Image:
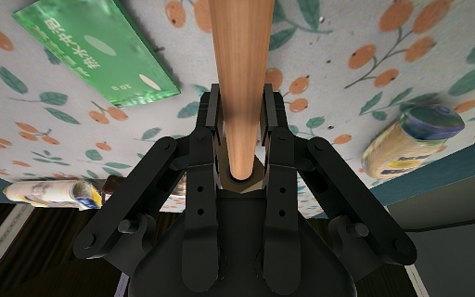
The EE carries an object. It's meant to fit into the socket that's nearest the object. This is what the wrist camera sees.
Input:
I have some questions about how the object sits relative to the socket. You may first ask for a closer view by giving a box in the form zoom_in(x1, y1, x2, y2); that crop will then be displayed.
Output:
zoom_in(200, 110, 300, 210)
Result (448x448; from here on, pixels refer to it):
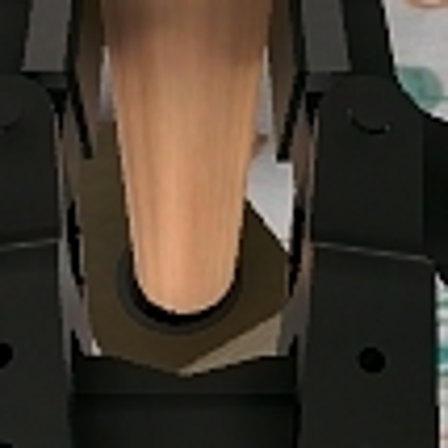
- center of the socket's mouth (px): (178, 275)
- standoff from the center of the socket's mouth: 4 mm
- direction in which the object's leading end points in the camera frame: [0.02, 0.54, 0.84]
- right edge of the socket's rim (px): (232, 270)

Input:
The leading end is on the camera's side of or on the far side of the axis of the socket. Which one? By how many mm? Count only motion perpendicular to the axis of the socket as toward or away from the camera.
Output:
0 mm

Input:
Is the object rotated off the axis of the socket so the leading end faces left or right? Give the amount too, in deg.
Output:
1.9° left

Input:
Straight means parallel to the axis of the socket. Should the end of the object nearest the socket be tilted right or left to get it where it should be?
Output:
right
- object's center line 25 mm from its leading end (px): (184, 222)

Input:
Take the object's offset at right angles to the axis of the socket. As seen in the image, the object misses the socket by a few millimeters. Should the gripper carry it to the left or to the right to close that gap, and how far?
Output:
To the left, 2 mm
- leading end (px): (184, 267)
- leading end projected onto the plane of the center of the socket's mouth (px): (185, 274)

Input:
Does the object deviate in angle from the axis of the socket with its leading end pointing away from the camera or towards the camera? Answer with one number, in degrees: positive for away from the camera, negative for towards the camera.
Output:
1.8

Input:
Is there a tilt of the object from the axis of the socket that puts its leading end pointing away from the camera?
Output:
yes
